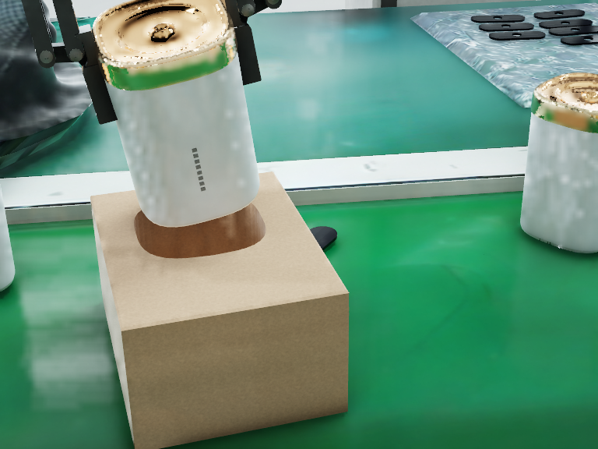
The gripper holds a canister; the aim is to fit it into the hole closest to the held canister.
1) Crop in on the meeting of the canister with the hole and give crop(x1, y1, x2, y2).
crop(30, 0, 390, 360)
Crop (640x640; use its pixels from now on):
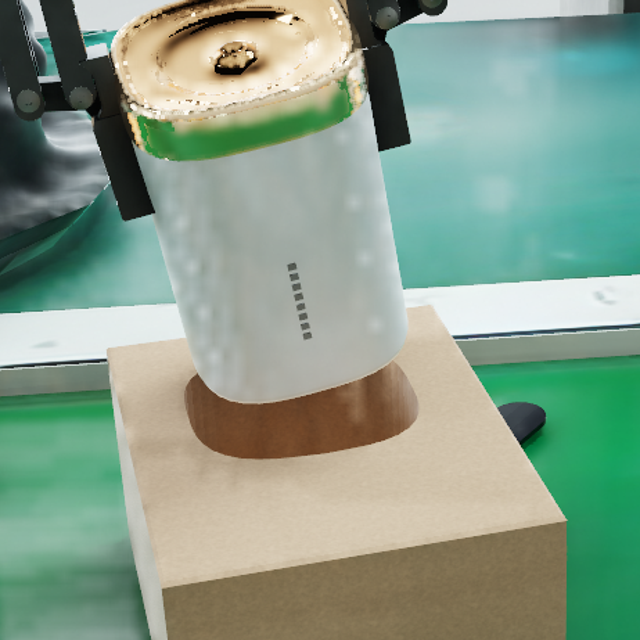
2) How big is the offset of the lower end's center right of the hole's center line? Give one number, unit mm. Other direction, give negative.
+0.3
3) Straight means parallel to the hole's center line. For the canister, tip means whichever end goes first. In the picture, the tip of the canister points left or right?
right
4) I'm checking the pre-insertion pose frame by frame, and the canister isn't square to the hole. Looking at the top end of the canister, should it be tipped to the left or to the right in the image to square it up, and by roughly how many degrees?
To the right, about 7°
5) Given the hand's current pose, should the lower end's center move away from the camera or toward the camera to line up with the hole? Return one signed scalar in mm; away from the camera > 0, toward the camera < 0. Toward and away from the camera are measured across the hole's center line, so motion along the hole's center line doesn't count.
-4.8
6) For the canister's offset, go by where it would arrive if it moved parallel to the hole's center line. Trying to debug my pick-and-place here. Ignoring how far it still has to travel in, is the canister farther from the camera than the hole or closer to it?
Farther
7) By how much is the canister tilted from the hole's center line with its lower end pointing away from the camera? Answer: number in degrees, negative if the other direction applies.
+12
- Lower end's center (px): (297, 330)
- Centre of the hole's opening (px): (300, 399)
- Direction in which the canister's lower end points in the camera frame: [0.11, 0.75, 0.65]
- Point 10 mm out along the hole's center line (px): (298, 360)
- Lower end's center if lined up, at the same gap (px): (296, 340)
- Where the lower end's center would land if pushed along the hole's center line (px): (301, 389)
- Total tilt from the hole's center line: 14°
